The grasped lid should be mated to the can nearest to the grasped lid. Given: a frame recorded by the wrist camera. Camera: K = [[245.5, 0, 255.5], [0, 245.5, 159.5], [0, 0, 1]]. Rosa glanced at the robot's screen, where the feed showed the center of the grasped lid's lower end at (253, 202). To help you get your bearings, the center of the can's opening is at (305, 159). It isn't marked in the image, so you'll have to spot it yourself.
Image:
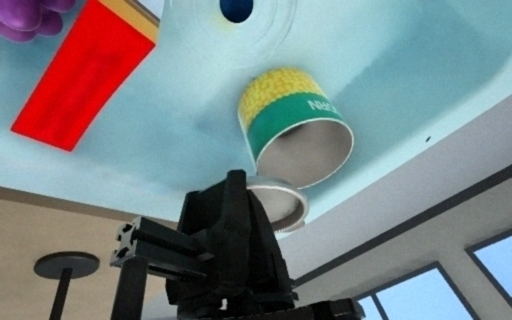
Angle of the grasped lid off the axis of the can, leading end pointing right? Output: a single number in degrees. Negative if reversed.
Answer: 9.8
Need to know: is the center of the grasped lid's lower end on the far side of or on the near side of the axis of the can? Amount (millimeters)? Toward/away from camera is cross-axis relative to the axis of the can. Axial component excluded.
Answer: Far side, 8 mm
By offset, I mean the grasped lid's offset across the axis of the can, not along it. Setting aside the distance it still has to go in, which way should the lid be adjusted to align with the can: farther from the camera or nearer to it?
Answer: Nearer
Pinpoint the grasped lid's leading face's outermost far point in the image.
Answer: (265, 221)
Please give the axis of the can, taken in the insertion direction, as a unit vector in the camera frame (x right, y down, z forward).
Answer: [-0.24, -0.72, 0.65]
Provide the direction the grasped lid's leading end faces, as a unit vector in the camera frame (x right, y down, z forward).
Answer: [-0.07, -0.77, 0.63]
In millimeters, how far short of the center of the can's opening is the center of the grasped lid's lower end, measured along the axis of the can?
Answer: 10 mm
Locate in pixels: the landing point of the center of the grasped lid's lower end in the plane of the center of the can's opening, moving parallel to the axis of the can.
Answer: (249, 188)
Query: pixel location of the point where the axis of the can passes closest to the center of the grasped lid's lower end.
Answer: (312, 172)
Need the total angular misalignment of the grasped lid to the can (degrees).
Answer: 9.8 degrees
